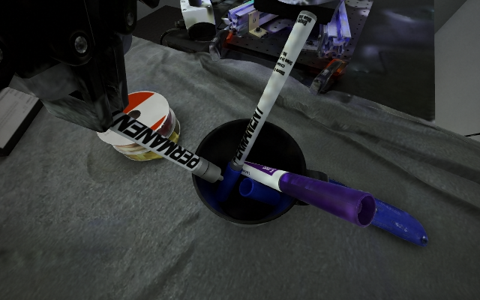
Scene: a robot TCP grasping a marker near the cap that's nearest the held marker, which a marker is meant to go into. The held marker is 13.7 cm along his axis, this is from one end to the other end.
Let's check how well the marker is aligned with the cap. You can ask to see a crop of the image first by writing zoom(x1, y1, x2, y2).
zoom(170, 110, 300, 240)
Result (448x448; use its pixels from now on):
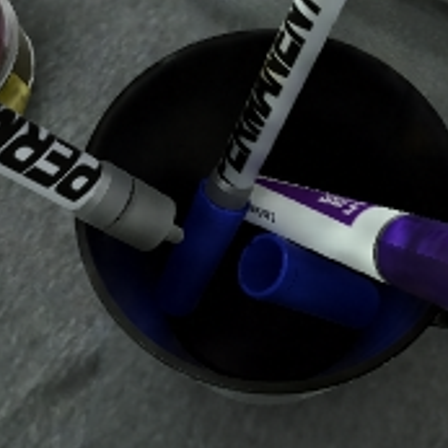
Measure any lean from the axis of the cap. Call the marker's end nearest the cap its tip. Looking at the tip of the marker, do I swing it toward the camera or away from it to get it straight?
Away
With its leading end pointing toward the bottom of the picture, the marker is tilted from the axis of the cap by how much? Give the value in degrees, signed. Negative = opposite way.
6.3
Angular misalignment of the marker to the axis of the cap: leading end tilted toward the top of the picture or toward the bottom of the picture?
Down
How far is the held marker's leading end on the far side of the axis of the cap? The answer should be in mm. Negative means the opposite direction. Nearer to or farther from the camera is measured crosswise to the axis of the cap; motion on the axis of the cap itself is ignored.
1
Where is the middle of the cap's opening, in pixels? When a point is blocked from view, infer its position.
(261, 264)
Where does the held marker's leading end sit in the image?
(181, 238)
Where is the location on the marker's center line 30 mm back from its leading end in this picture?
(71, 177)
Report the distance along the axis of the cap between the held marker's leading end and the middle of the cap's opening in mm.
26 mm
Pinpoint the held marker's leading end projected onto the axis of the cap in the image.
(186, 234)
